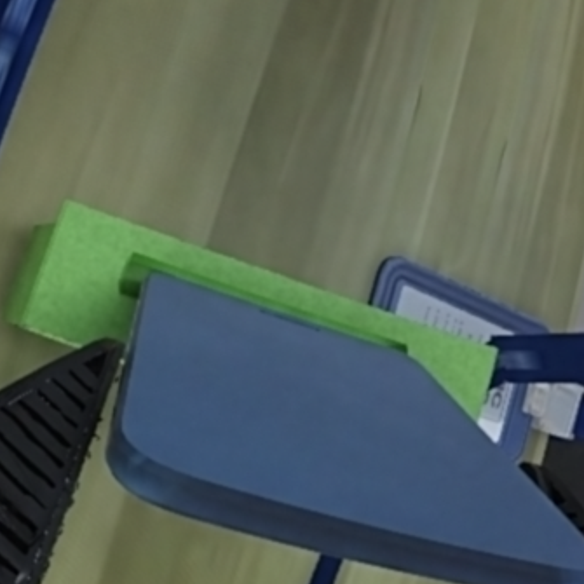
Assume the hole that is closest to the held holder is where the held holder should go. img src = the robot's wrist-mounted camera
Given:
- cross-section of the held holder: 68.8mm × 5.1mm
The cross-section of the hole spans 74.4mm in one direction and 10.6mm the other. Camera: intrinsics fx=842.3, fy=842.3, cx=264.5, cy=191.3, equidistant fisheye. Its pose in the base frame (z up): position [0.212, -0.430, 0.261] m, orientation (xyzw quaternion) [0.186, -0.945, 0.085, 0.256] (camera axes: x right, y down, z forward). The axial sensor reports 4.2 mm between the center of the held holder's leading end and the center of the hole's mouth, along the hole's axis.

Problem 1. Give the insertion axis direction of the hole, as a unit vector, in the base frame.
[-0.35, 0.00, -0.94]

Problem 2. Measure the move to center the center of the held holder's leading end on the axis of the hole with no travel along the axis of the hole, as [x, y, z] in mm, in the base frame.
[2.4, 0.4, -0.9]

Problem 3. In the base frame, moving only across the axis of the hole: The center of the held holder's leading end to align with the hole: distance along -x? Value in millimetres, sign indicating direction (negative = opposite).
-2

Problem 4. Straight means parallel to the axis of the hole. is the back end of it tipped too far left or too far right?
left

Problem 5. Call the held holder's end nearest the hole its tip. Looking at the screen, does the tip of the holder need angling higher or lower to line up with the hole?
Lower

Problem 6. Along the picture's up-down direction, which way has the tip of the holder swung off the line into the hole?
Upward

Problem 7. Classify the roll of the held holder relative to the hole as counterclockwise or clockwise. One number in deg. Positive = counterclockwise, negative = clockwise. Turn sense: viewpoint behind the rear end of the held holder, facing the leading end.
0

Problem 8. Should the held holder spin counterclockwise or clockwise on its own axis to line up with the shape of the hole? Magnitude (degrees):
0°

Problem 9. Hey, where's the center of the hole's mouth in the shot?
(267, 320)

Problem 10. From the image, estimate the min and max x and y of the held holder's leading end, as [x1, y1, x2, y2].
[158, 271, 399, 367]

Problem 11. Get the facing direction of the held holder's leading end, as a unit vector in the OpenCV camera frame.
[-0.10, -0.09, 0.99]

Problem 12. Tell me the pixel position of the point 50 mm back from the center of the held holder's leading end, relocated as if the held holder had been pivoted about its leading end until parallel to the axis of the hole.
(343, 308)
